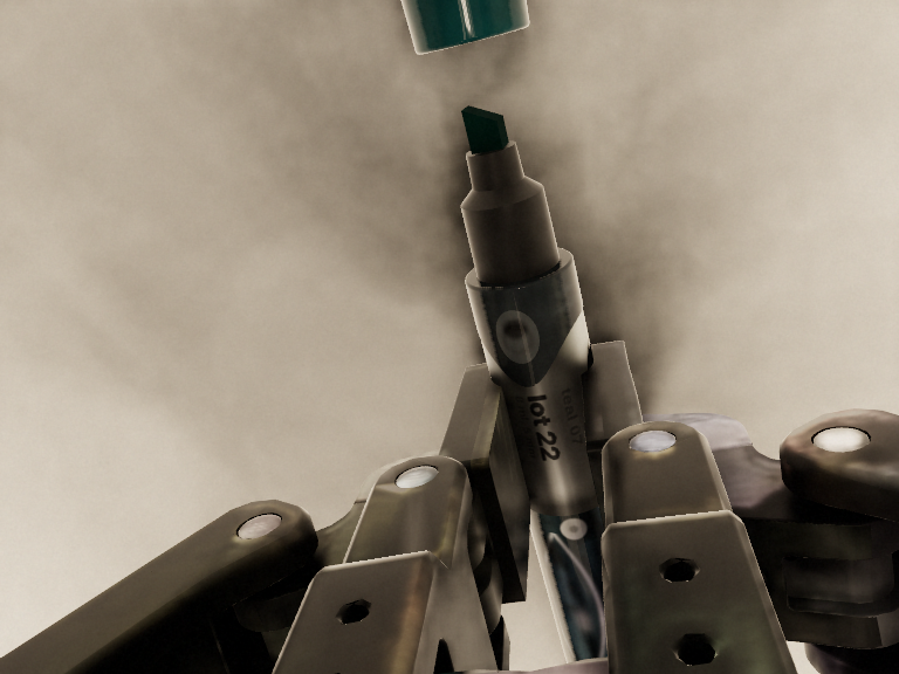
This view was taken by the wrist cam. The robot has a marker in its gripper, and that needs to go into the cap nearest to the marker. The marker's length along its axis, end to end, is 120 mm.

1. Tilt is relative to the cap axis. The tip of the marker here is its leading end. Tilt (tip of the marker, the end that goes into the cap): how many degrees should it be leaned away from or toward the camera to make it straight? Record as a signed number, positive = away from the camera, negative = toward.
3°
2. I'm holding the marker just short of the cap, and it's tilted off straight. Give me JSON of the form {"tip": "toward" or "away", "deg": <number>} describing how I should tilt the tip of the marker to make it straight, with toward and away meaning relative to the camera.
{"tip": "away", "deg": 3}
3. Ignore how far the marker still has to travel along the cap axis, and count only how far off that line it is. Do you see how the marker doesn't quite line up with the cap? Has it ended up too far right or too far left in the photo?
It's ended up too far left.
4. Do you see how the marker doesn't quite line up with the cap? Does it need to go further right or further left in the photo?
It needs to go further right.
